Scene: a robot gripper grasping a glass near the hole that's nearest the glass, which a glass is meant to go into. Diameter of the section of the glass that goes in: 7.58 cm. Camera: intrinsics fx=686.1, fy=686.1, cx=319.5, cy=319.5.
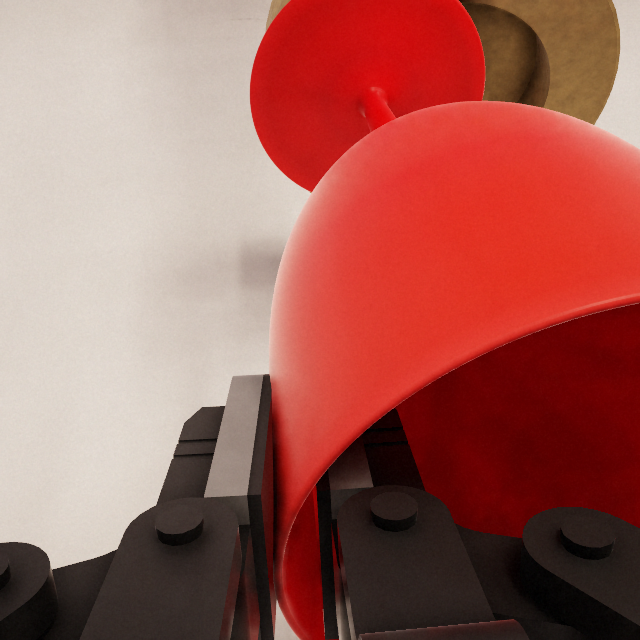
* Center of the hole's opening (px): (440, 104)
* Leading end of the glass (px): (367, 94)
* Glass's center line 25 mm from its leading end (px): (383, 124)
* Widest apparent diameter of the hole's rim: 224 px
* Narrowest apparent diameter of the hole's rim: 172 px
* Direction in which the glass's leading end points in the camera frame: [-0.12, -0.61, 0.78]
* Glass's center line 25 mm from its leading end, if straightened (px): (377, 146)
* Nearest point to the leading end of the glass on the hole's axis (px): (449, 134)
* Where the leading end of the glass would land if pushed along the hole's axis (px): (362, 63)
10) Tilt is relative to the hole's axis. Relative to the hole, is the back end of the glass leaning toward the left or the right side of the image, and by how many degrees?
Toward the right side, 7 degrees
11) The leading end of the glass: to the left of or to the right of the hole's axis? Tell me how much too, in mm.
Left, 23 mm
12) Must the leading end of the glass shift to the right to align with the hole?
Yes
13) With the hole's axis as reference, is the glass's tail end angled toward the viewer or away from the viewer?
Toward
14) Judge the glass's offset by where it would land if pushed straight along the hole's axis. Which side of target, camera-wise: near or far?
Near.
